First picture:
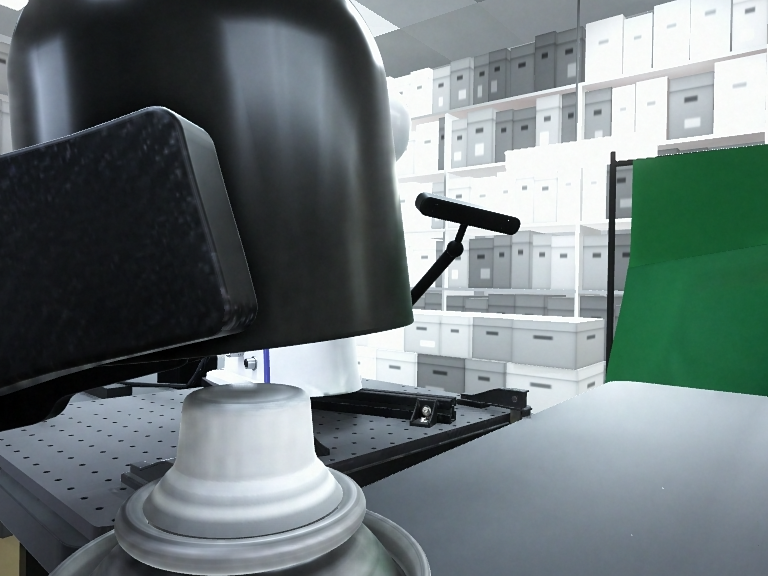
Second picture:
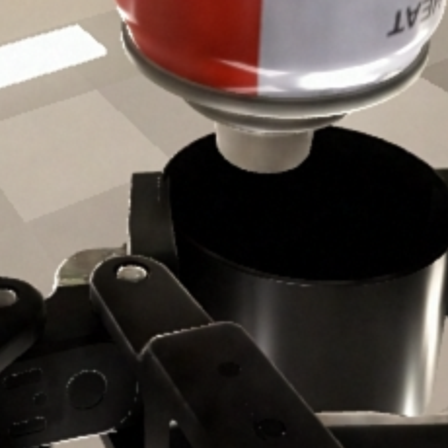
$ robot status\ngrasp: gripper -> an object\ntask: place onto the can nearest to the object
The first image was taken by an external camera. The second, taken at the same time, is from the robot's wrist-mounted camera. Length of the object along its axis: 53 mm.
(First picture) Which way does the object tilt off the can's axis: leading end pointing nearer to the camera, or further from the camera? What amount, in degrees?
Nearer, 3°

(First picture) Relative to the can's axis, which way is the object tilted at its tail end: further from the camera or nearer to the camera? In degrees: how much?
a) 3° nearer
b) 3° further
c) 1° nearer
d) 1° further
b

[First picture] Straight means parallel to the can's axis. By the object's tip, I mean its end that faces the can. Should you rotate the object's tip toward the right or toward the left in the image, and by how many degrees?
Toward the left, 6°

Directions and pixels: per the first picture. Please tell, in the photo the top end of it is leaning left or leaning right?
left

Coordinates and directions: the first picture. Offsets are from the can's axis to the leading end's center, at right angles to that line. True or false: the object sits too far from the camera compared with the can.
True
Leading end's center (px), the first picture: (237, 340)
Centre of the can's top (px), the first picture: (248, 391)
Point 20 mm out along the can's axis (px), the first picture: (251, 244)
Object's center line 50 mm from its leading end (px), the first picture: (205, 7)
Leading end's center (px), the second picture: (303, 189)
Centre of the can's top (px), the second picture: (262, 147)
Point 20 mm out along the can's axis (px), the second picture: (257, 230)
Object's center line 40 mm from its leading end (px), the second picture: (293, 361)
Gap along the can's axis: 6.2 mm
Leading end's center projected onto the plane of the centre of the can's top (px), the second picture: (306, 161)
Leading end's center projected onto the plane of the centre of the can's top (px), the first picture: (237, 381)

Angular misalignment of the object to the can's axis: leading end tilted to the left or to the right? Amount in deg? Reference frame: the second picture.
Left, 2°
